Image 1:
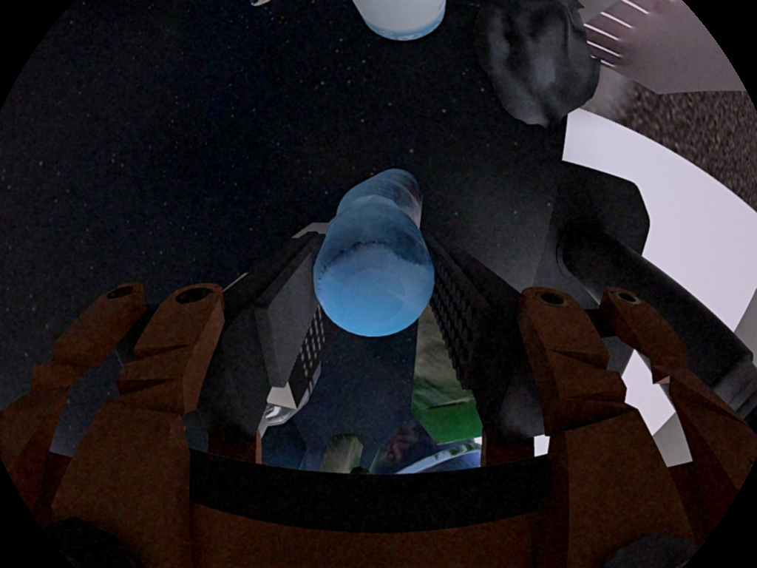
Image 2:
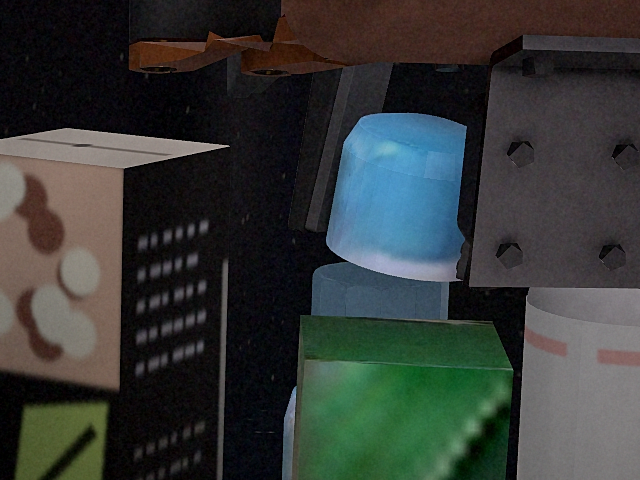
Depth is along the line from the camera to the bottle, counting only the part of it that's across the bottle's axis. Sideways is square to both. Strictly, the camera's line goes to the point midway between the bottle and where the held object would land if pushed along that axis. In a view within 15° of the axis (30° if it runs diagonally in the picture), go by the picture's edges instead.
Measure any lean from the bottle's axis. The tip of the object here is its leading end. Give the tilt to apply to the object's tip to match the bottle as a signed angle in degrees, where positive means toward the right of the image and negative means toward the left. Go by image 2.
+8°
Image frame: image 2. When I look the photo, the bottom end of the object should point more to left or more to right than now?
right
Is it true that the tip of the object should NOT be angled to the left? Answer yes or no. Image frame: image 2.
yes
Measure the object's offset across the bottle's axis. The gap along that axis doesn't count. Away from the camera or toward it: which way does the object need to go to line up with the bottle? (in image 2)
away
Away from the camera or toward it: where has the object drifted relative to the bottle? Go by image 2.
Toward it
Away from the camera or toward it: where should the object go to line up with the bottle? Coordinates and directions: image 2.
Away from it
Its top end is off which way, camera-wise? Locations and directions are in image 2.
Toward the camera.
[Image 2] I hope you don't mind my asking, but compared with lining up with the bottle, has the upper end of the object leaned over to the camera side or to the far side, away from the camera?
Camera side
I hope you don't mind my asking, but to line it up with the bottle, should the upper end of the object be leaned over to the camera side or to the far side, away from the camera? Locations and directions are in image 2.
Far side
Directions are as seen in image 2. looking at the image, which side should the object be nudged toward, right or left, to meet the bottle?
left
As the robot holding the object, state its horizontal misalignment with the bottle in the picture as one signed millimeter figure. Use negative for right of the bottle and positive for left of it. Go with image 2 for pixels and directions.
-5.6 mm
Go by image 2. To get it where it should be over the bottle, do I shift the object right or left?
left
